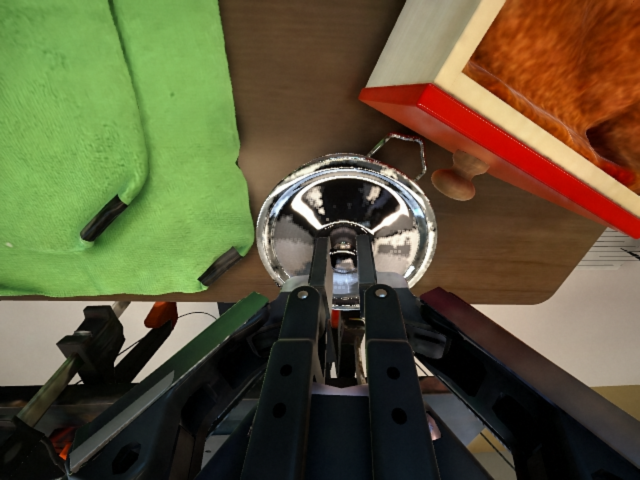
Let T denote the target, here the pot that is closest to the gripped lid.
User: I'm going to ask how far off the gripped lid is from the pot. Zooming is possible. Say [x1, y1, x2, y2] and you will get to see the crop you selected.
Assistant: [200, 60, 500, 360]
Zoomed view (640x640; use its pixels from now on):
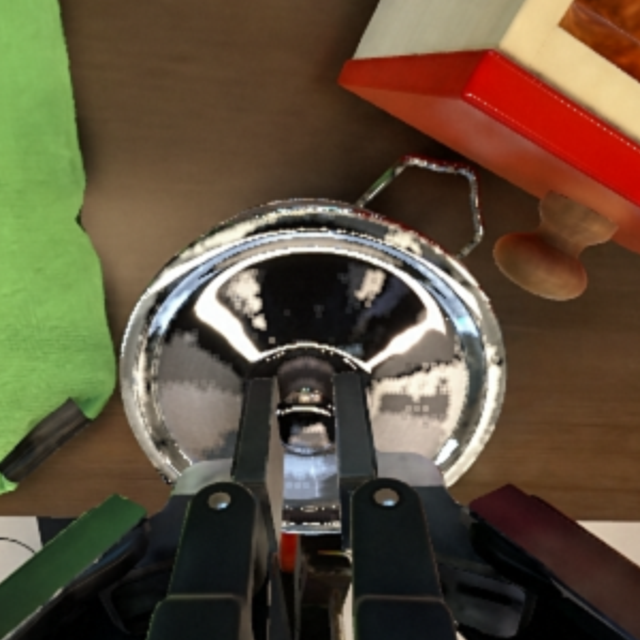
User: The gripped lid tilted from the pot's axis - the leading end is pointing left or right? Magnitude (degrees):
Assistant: 7 deg right
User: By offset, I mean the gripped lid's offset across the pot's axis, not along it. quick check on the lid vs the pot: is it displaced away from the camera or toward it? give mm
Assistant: toward the camera, 6.1 mm
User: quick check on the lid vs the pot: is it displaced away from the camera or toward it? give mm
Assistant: toward the camera, 6.1 mm
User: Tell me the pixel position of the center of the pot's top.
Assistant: (299, 359)
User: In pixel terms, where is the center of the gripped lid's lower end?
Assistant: (306, 398)
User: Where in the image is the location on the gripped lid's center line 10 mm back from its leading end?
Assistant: (306, 420)
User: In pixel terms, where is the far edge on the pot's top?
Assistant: (327, 471)
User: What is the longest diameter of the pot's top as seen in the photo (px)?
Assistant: 312
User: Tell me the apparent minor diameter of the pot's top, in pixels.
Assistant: 273
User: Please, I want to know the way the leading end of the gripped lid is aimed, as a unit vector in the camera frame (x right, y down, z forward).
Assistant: [0.08, -0.53, 0.84]
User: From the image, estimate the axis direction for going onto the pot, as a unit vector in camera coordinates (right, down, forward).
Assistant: [-0.05, -0.53, 0.85]
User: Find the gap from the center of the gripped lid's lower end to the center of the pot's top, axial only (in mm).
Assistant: 31.4
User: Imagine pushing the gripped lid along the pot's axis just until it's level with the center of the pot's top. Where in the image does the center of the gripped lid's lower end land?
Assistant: (292, 343)
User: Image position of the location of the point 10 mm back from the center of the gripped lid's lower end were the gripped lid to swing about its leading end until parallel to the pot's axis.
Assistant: (311, 420)
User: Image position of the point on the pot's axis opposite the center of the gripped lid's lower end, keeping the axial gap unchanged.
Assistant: (313, 415)
